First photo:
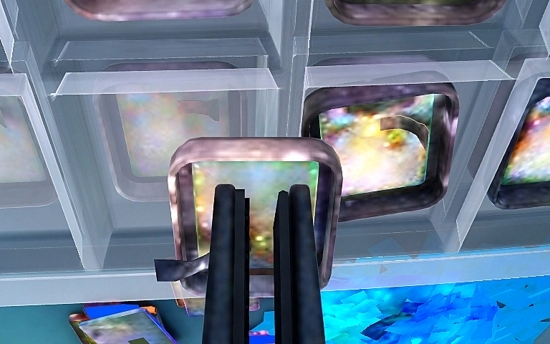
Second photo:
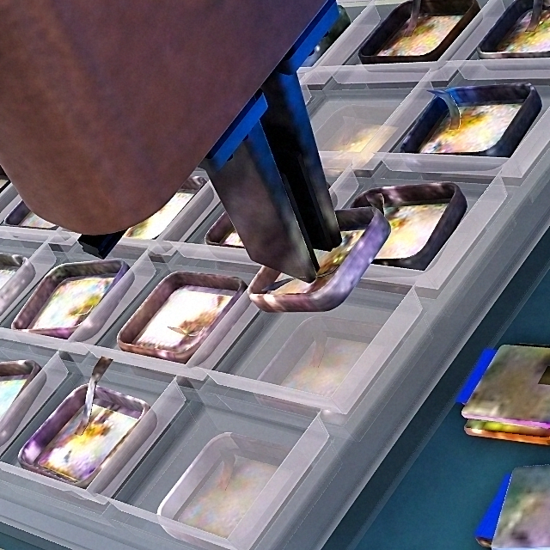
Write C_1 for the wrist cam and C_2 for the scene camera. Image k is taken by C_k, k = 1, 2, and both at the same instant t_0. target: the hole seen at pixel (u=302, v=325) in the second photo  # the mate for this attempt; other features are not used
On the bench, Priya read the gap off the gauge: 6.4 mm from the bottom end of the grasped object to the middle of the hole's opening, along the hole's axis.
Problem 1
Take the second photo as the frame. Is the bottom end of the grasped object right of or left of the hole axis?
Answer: Right
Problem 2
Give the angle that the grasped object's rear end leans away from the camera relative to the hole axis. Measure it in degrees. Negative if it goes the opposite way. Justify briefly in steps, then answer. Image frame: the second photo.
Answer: If it were straight, the grasped object would be seen about 58° from end-on
It's seen about 64° from end-on
Its rear end leans 64 - 58 = 6° farther from the camera, so its leading end points closer to the camera
=> 6
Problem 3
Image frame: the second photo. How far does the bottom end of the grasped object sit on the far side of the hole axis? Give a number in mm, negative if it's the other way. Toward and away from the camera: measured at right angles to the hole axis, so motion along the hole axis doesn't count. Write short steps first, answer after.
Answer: The second photo: leading end at (327, 270), hole at (302, 325)
The first photo: leading end at (255, 209), hole at (178, 192)
Let g be the gap along the axis, d the offset away from the second photo's camera, and s the offset to the right in the second photo
s ≈ 16.9 mm
In the second photo it looks 10.5 mm out along the axis: 0.83 g + 0.55 d - 0.01 s = 10.5
In the first photo it looks 3.7 mm out along the axis: 0.74 g - 0.61 d + 0.28 s = 3.7
Solving: g = 6.5 mm, d = 9.6 mm
=> 9.6
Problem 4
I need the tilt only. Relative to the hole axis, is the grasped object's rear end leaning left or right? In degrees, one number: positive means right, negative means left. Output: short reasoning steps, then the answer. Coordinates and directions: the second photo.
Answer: Leading end at (327, 270)
10 mm back along its center line: (309, 249)
If it were straight, that would be at (313, 248)
The difference has a component of 4.0 px left
At about 3.04 px/mm, that's 4.0 / 3.04 = 1.3 mm
Its rear end leans asin(1.3 / 10) = 7° that way, so its leading end points right
=> -7
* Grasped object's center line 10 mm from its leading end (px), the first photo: (255, 236)
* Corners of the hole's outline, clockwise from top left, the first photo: (46, 94), (280, 89), (269, 262), (101, 270)
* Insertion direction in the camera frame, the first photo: [-0.09, -0.72, 0.69]
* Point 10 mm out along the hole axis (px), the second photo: (288, 304)
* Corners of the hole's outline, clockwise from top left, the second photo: (279, 264), (416, 281), (329, 396), (195, 367)
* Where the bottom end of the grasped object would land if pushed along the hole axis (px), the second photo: (336, 283)
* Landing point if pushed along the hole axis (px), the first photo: (253, 190)
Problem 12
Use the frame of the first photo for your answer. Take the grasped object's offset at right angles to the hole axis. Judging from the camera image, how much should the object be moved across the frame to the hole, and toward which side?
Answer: 19.5 mm toward the left
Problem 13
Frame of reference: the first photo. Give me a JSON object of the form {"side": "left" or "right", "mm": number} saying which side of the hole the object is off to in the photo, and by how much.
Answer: {"side": "right", "mm": 19.5}
